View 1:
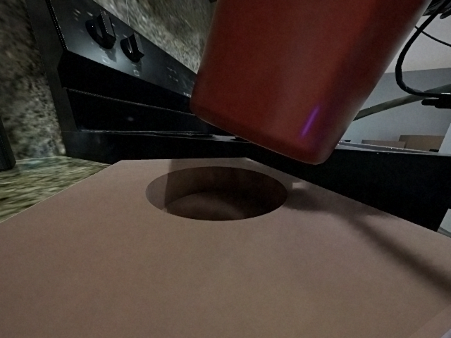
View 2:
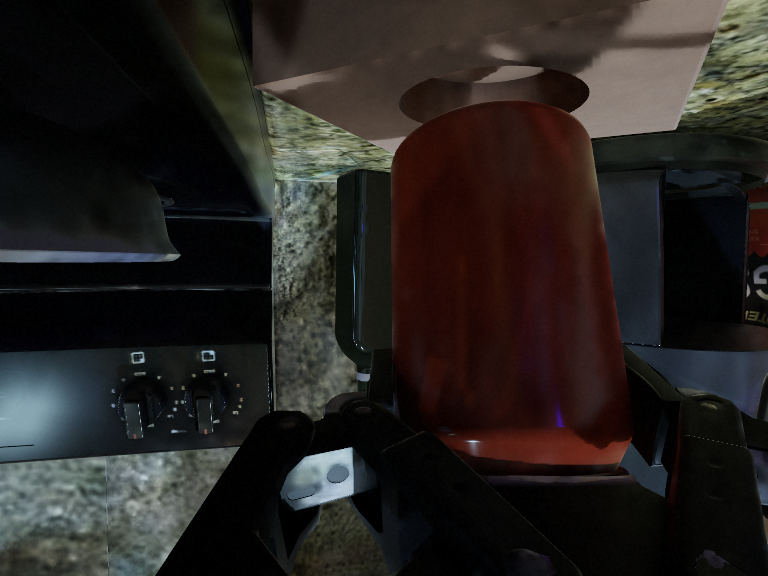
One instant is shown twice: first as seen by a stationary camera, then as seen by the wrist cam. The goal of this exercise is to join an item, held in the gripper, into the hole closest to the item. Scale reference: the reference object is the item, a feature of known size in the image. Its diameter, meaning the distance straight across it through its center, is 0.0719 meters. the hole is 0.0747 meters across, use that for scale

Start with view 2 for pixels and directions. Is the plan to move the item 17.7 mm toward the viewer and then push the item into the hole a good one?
No. That move goes the wrong way. Tilt the item's tail end 5 degrees to the left and 19 degrees away from the viewer, pivoting on its leading end. Shift the item 17.7 mm away from the viewer. Then guide it straight in.
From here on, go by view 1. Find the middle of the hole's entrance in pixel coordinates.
(218, 181)
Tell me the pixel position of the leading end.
(251, 138)
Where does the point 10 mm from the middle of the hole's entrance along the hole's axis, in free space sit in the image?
(218, 165)
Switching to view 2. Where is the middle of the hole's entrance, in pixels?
(489, 104)
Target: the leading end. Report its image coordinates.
(485, 158)
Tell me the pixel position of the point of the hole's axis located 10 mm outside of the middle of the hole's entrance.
(489, 129)
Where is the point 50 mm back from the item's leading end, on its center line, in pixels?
(495, 285)
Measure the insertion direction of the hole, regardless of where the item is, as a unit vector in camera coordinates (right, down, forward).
[0.02, -1.00, -0.07]
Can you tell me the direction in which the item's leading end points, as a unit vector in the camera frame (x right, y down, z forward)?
[0.00, -0.96, 0.28]
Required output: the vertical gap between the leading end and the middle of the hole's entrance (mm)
25.6 mm
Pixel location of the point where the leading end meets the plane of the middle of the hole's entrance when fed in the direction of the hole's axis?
(488, 88)
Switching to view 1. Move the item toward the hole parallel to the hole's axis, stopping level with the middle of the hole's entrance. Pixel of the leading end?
(248, 181)
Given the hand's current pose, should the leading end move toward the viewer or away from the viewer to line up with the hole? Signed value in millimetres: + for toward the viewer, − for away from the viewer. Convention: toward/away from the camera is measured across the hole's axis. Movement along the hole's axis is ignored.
3.1
